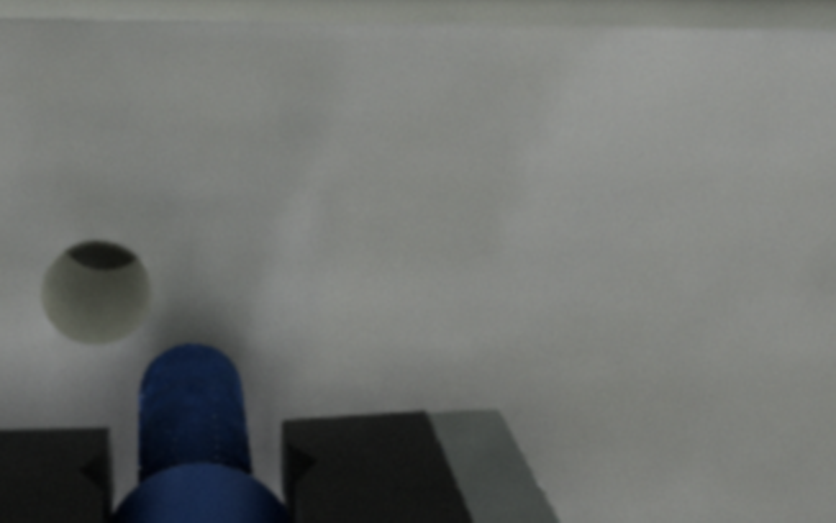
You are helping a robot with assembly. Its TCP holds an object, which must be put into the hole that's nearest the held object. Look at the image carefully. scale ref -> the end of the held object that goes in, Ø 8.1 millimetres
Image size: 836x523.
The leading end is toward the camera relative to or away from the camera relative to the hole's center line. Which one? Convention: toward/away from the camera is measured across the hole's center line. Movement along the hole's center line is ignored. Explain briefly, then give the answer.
Leading end at [190, 387], hole at [97, 294]
Gap along the axis ≈ 2.9 mm
Pushed straight in, it lands at [189, 368]
Its miss has a component of 72.1 px away from the camera
Scale that way ≈ 11.27 px/mm
Offset = 72.1 / 11.27 = 6.4 mm
Final answer: Away
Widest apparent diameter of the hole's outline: 109 px
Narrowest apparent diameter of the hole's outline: 101 px
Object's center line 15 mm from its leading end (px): [196, 503]
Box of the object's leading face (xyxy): [139, 339, 241, 434]
